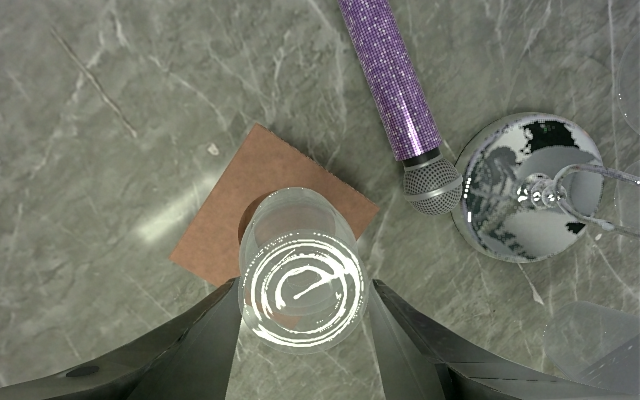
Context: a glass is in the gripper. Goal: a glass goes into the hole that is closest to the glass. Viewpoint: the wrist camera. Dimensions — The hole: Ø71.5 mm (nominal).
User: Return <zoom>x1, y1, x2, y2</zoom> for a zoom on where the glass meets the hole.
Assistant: <zoom>150, 140, 410, 400</zoom>
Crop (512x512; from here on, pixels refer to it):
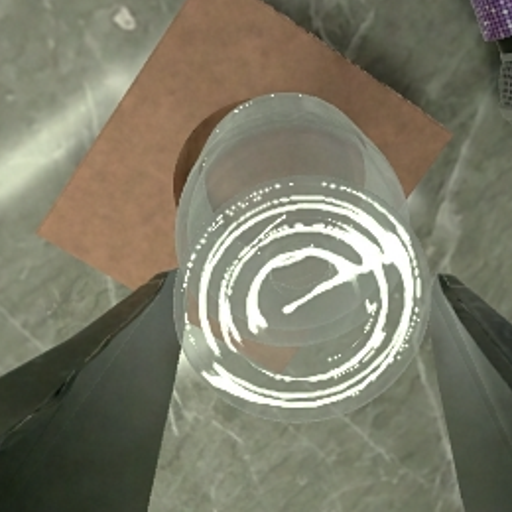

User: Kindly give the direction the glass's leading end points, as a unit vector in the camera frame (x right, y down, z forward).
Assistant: [-0.11, -0.14, 0.98]

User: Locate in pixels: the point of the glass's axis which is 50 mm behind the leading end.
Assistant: [292, 215]

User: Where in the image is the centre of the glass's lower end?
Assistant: [286, 177]

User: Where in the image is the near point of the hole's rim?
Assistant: [270, 97]

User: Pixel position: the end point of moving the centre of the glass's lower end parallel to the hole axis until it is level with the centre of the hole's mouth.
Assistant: [286, 176]

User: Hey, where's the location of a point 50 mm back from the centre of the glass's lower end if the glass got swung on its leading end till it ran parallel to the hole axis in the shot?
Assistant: [286, 220]

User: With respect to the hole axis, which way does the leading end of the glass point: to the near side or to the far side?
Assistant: Far side

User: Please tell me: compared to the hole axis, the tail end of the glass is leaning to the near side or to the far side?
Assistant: Near side

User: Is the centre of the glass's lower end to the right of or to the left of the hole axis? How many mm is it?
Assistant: Right, 8.1 mm

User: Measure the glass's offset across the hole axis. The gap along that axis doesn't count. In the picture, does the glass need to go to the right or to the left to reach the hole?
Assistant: It needs to go to the left.

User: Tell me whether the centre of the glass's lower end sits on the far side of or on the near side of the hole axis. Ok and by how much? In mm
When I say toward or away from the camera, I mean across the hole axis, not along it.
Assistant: Near side, 4.8 mm

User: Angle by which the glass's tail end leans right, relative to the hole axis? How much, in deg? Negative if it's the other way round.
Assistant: 2.0

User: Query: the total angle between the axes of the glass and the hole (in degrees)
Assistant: 3.0°
